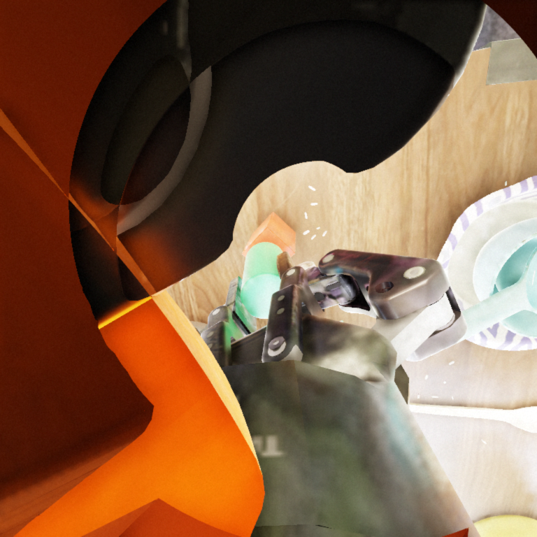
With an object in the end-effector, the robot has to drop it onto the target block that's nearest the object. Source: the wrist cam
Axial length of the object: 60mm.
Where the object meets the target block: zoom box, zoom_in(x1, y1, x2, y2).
zoom_in(220, 210, 330, 320)
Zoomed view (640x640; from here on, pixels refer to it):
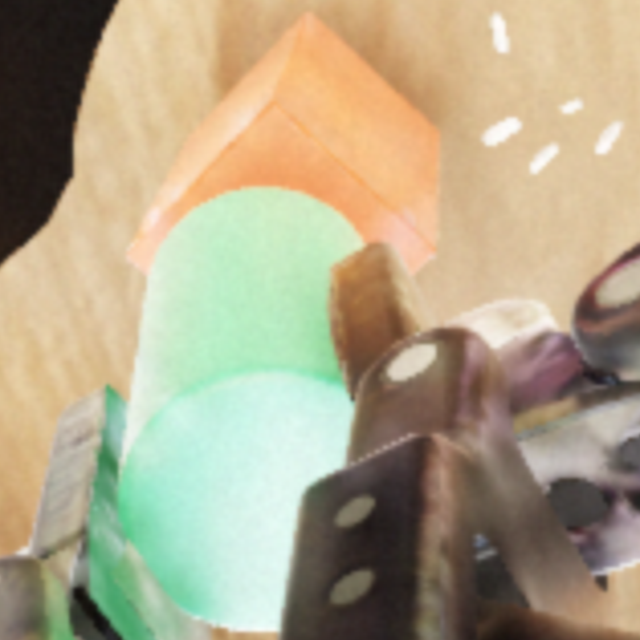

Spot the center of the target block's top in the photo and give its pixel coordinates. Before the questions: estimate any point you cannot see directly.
[279, 254]

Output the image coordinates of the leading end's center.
[261, 292]

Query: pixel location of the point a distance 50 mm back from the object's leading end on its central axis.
[272, 468]

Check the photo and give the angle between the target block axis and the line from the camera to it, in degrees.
18.9 degrees

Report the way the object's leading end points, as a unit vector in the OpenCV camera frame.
[-0.03, -0.38, 0.92]

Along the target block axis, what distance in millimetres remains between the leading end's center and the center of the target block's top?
3.9 mm

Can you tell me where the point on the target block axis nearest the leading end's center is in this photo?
[276, 264]

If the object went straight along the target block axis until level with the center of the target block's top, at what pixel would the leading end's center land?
[264, 282]

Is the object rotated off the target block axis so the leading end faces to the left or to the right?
Left

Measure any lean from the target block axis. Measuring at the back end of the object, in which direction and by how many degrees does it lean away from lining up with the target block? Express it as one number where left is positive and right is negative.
-6.9°

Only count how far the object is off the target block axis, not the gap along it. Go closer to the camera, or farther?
Closer.

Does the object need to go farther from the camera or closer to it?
Closer to the camera, by 4.2 mm.

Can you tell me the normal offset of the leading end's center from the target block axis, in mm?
4.3 mm
